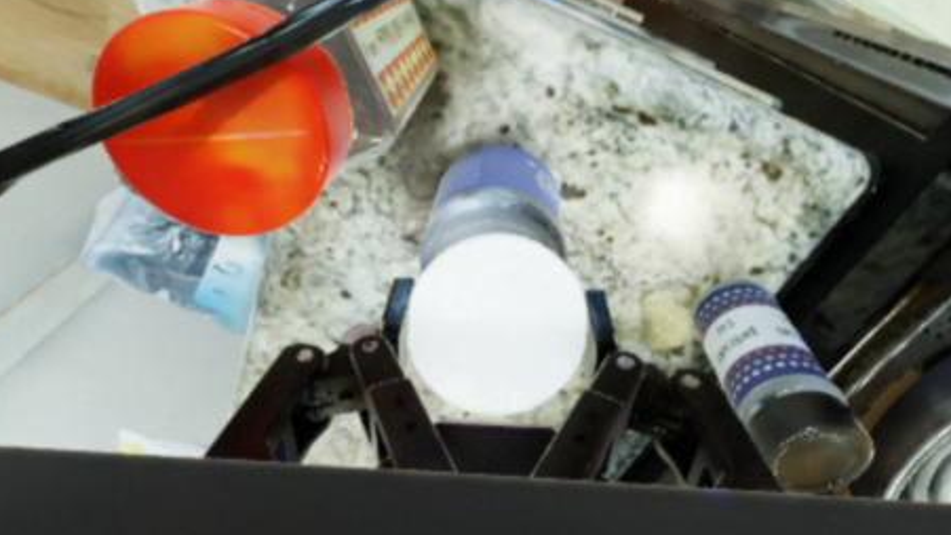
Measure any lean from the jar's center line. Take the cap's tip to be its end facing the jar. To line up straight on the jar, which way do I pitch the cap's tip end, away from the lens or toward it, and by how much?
Toward the lens, 26.6°
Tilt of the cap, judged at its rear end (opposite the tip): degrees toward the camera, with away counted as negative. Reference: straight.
26.6°
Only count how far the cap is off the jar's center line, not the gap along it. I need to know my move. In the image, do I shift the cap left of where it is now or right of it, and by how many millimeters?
Left of it, 3 mm
